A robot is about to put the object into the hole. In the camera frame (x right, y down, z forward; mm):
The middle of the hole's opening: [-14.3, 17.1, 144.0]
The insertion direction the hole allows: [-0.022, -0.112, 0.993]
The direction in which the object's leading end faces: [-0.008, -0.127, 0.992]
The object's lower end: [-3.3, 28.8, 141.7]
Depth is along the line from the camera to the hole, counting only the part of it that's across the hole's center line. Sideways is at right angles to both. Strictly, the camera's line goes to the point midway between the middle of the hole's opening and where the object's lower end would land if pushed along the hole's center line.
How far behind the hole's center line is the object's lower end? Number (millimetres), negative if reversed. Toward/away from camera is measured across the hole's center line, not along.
9.7
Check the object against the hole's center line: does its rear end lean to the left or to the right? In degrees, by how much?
left, 1°
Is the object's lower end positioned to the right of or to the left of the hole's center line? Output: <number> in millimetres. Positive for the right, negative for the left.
12.4
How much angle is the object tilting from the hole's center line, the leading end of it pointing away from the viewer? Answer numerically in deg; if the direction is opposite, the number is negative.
-1
